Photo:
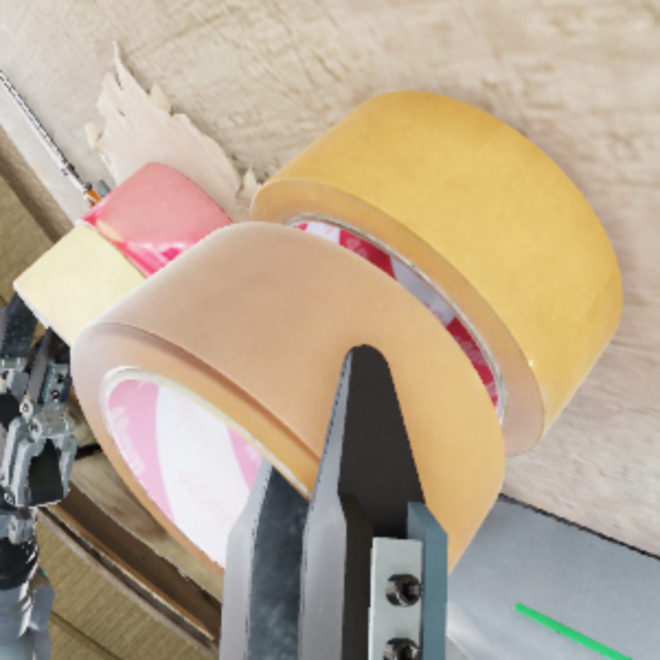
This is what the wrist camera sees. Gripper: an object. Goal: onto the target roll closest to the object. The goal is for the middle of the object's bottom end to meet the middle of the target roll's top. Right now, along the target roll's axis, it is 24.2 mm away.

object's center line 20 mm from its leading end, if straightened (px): [274, 450]
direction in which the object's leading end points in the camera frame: [0.54, -0.54, 0.64]
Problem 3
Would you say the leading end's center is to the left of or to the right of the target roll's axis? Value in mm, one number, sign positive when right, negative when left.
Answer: 0.3
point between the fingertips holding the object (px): [336, 358]
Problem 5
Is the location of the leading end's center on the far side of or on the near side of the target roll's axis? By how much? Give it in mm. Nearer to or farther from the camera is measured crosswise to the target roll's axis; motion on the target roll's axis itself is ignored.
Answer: far side, 0.7 mm
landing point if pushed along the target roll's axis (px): [383, 334]
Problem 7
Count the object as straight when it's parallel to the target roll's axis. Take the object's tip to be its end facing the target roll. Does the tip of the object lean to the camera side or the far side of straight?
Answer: It leans to the far side, by 17°.
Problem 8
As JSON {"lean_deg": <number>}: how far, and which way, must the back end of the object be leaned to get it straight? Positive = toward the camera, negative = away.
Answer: {"lean_deg": -17}
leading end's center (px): [325, 396]
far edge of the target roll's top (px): [344, 374]
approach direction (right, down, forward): [0.64, -0.66, 0.38]
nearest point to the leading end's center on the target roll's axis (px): [325, 394]
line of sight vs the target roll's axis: 68°
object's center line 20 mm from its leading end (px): [279, 445]
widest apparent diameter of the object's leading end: 392 px
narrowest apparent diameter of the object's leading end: 219 px
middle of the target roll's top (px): [383, 332]
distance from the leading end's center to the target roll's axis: 0.8 mm
